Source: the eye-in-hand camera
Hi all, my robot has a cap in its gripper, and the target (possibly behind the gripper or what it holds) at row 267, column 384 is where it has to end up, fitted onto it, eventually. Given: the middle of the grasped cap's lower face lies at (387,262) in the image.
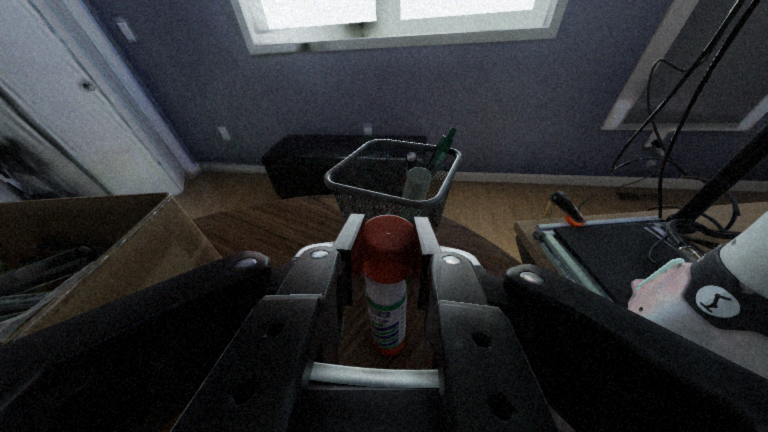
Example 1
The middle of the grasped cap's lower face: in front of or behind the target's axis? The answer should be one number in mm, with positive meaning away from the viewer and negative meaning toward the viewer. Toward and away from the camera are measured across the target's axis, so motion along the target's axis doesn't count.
-6
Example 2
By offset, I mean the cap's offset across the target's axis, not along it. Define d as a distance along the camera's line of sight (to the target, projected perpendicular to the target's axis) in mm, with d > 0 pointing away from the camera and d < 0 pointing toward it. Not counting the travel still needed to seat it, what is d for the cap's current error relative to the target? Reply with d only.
-6
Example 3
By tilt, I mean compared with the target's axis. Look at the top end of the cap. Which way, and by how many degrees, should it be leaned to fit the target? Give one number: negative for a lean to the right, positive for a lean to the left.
+3°
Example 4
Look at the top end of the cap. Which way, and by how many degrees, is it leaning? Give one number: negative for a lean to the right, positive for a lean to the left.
-3°
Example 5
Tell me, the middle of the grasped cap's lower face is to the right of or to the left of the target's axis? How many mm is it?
2 mm right
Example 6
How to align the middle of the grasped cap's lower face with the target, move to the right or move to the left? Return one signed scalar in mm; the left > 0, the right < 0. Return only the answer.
2
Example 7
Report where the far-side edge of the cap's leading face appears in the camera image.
(386,243)
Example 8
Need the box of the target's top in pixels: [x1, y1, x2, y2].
[363, 251, 405, 286]
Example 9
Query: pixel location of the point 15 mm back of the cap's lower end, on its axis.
(388,241)
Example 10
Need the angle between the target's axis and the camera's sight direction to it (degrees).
37
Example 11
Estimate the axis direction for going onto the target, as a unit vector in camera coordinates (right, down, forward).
[0.04, 0.76, 0.65]
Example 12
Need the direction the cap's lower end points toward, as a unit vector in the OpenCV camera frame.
[-0.02, 0.76, 0.65]
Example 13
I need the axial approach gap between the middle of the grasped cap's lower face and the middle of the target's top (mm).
12
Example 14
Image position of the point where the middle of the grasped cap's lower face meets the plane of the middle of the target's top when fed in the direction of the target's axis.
(388,276)
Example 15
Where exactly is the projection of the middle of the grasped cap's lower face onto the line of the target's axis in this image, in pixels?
(383,253)
